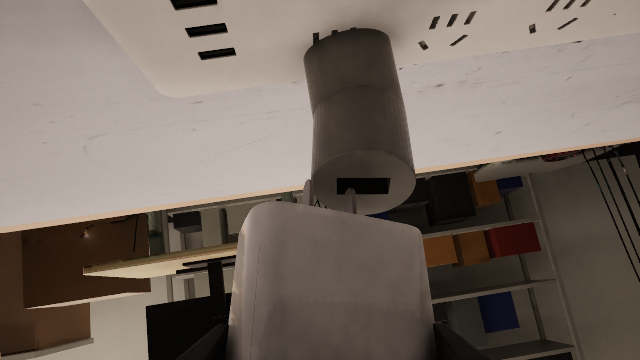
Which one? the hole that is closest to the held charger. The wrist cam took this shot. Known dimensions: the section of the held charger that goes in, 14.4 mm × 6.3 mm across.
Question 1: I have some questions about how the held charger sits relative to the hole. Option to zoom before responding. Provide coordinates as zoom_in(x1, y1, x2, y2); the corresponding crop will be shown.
zoom_in(190, 70, 480, 360)
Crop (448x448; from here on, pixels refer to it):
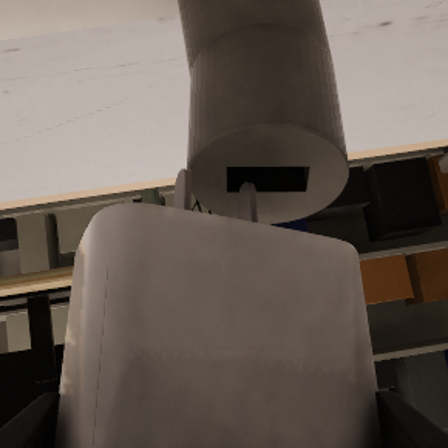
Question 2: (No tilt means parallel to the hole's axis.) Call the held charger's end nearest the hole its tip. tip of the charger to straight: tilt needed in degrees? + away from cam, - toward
+4.7°
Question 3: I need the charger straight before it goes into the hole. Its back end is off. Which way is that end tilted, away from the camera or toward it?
Away from the camera.
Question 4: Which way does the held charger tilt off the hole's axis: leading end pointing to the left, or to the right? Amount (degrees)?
0.9 degrees left
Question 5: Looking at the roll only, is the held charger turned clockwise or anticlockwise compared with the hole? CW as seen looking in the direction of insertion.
clockwise
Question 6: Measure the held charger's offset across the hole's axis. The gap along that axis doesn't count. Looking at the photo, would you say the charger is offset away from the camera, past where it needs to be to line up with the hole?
No
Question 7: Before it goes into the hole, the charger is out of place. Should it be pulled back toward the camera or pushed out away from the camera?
Pushed out
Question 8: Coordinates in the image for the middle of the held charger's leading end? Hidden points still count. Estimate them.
(214, 178)
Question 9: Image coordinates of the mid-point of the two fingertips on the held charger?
(217, 424)
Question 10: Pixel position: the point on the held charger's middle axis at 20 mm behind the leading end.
(216, 273)
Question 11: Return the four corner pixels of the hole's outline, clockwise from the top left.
(226, 166), (310, 166), (306, 192), (226, 192)
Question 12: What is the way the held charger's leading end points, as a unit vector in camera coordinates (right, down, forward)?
[0.00, -0.83, 0.56]
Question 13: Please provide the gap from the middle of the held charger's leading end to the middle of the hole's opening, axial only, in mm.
4.6
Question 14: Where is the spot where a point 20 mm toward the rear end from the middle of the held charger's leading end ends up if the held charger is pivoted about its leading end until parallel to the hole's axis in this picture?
(213, 268)
